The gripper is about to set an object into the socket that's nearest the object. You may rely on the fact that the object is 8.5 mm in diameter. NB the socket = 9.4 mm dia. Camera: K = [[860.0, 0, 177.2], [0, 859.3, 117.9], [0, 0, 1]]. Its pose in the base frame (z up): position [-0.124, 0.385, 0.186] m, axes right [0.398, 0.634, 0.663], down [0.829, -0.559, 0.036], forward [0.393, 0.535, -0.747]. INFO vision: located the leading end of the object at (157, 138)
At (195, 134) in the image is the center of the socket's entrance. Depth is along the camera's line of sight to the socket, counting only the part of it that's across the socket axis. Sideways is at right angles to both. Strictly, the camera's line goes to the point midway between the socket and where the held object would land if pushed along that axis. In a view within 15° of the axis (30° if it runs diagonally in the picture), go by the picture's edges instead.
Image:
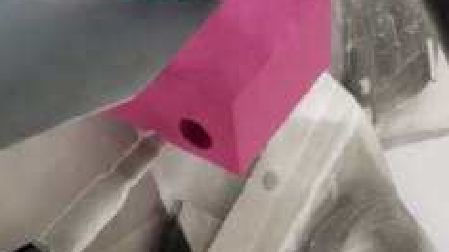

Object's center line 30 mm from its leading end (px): (75, 228)
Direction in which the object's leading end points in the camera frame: [0.58, -0.64, 0.50]
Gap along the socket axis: 2.6 mm
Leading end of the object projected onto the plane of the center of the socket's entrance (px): (164, 131)
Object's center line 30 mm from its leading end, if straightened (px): (76, 230)
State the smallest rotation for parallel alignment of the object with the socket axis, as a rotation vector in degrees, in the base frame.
[1, 0, 2]
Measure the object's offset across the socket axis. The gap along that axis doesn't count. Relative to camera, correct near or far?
Near
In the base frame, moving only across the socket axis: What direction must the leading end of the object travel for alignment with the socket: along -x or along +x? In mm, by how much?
+x, 0.2 mm
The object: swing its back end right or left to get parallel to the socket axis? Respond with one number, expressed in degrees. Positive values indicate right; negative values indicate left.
+1.0
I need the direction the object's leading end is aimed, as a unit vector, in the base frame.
[-0.10, 1.00, -0.01]
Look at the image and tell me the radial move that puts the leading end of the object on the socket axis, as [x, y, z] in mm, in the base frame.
[0.2, 0.0, 10.6]
